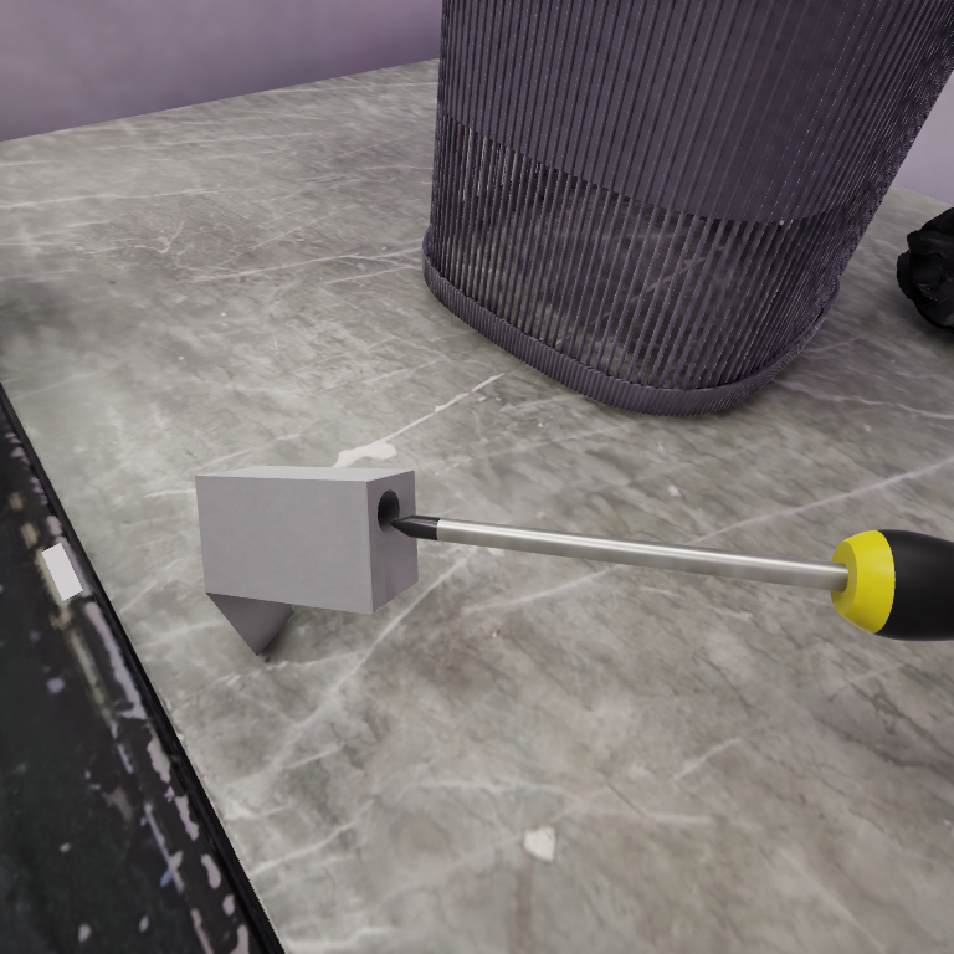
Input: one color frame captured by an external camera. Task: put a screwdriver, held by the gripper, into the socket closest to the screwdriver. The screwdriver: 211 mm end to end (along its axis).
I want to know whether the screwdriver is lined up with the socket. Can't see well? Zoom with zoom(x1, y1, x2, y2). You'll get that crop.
zoom(290, 430, 460, 600)
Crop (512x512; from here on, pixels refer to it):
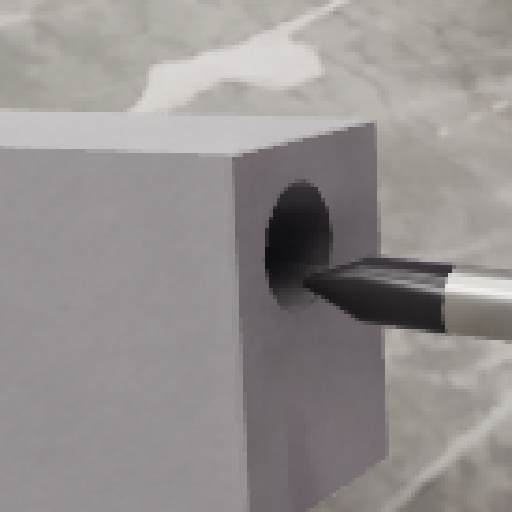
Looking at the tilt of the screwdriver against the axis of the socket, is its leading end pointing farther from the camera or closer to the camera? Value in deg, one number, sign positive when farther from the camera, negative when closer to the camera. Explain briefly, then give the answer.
If it were straight, the screwdriver would be seen about 60° from end-on
It's seen about 64° from end-on
Its tail end leans 64 - 60 = 4° farther from the camera, so its leading end points closer to the camera
Answer: -4
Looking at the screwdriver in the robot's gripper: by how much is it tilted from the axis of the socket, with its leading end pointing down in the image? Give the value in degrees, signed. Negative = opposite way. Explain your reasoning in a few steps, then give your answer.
Leading end at (305, 281)
10 mm back along its center line: (412, 294)
If it were straight, that would be at (409, 288)
The difference has a component of 5.5 px down in the image
At about 11.87 px/mm, that's 5.5 / 11.87 = 0.5 mm
Its tail end leans asin(0.5 / 10) = 3° that way, so its leading end points up in the image
Answer: -3
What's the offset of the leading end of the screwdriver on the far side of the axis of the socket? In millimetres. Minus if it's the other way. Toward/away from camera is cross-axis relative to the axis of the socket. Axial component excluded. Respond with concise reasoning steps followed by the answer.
Leading end at (305, 281), socket at (299, 247)
Gap along the axis ≈ 3.3 mm
Pushed straight in, it lands at (273, 279)
Its miss has a component of 23.8 px closer to the camera
Scale that way ≈ 5.76 px/mm
Offset = 23.8 / 5.76 = 4.1 mm
Answer: -4.1
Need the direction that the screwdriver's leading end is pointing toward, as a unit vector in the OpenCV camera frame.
[-0.95, -0.08, 0.30]
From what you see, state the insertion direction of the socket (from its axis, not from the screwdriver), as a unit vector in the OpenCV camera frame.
[-0.94, -0.03, 0.35]
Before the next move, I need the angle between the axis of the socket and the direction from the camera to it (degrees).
60°
